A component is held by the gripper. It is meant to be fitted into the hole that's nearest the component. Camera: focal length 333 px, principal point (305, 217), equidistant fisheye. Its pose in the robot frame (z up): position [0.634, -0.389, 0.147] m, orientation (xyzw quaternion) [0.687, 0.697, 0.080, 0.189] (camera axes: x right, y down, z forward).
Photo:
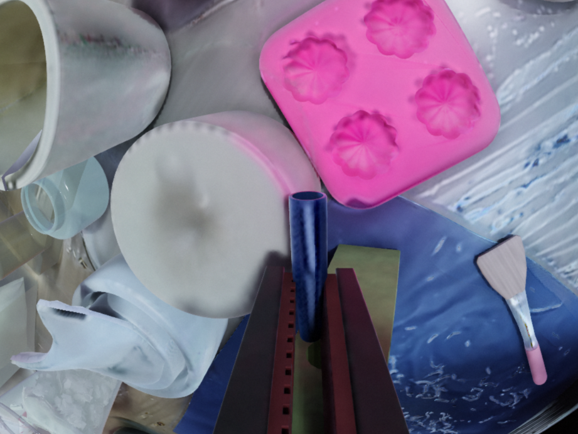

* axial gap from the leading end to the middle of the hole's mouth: 9 mm
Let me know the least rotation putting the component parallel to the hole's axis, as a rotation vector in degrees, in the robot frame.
[0, 3, -1]
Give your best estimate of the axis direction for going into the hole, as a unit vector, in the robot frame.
[1.00, 0.00, 0.00]
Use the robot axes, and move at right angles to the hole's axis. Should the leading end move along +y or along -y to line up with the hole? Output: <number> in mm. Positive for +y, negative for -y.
5
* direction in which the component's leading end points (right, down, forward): [0.03, 0.94, 0.33]
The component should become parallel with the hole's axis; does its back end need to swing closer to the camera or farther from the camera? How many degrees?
3 degrees closer
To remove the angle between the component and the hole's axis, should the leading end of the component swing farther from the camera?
yes
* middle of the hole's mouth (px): (328, 353)
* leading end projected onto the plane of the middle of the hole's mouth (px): (311, 359)
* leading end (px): (311, 337)
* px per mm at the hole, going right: 3.4
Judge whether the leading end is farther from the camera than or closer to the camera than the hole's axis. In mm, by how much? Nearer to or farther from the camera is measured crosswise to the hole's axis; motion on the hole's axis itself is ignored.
2 mm closer
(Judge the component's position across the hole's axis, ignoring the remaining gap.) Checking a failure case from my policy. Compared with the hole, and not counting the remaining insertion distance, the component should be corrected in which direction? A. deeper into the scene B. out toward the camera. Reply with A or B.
A
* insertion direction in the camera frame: [0.02, 0.93, 0.37]
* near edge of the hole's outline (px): (328, 370)
